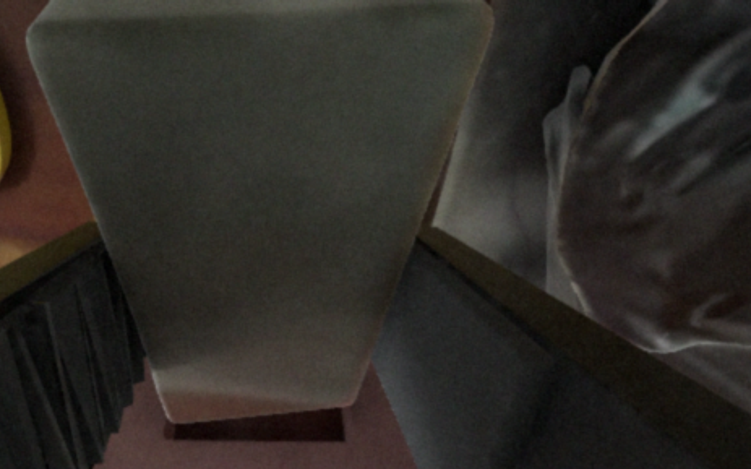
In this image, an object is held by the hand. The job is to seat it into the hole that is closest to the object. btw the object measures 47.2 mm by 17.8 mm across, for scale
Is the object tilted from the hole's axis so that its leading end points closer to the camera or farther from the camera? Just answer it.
Farther
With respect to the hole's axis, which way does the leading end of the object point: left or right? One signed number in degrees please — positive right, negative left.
-0.3
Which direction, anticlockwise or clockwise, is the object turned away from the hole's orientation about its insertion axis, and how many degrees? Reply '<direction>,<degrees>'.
anticlockwise,7.0
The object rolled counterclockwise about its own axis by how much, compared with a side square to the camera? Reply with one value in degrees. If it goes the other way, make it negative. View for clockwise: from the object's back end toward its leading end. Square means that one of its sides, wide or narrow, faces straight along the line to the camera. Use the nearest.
5.4
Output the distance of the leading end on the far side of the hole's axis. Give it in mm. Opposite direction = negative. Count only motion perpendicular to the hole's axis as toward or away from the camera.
3.1
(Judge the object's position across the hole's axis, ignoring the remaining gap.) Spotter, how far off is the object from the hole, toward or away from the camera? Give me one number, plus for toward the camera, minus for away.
-3.1 mm
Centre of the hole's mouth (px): (258, 407)
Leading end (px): (259, 386)
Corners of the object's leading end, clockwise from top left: (171, 366), (337, 352), (352, 408), (169, 426)
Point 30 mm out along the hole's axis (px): (257, 332)
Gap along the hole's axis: 4.9 mm
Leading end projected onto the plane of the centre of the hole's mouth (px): (259, 397)
